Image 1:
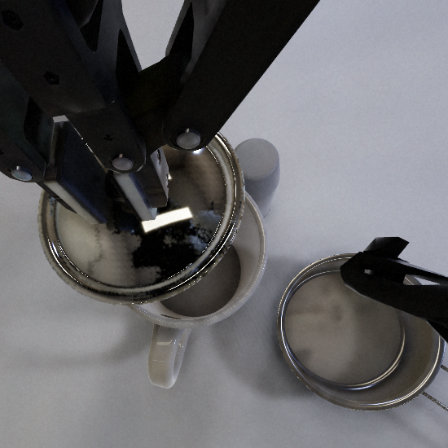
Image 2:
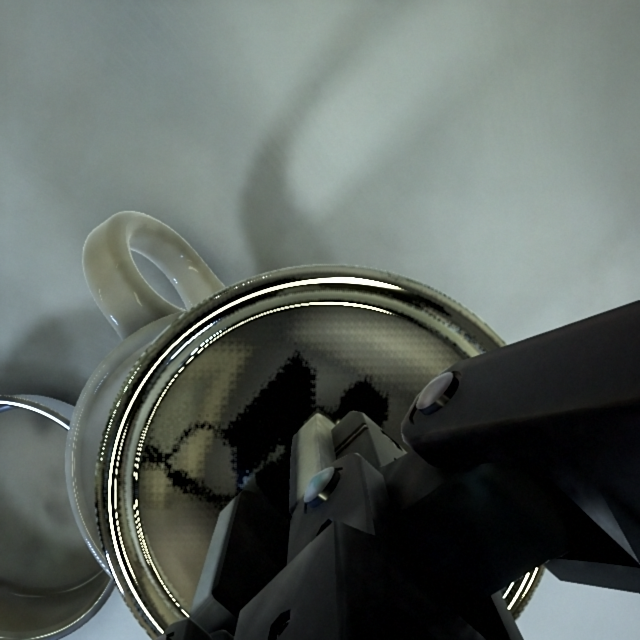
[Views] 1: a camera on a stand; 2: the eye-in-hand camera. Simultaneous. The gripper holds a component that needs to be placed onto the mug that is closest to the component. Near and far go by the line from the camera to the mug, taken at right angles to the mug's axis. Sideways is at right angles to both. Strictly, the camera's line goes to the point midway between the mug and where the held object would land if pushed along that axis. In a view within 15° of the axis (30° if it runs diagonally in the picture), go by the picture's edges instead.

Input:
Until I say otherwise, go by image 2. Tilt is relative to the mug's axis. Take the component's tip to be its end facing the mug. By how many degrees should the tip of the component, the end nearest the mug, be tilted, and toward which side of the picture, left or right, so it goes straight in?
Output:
6° to the right
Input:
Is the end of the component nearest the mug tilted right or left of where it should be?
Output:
left
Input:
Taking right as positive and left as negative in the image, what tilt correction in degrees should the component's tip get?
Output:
6°
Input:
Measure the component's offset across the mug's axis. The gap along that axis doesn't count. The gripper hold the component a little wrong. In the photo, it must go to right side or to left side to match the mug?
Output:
Left side
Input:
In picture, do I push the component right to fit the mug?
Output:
No
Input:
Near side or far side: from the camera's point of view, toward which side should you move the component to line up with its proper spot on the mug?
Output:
Far side
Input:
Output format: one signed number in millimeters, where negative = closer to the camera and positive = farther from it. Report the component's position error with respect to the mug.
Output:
-13.2
